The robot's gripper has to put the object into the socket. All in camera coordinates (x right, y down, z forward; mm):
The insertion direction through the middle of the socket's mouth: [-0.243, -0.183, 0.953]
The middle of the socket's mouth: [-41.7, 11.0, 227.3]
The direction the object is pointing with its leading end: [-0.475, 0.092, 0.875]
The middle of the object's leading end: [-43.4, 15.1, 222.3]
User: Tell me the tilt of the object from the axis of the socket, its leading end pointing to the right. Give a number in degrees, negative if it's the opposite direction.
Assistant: -15

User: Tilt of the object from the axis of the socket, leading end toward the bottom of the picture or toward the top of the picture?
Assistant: Down

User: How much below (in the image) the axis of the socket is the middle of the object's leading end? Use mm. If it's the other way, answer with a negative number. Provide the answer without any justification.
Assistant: 3.1

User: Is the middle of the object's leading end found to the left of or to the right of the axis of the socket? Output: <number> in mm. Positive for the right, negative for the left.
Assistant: -3.1
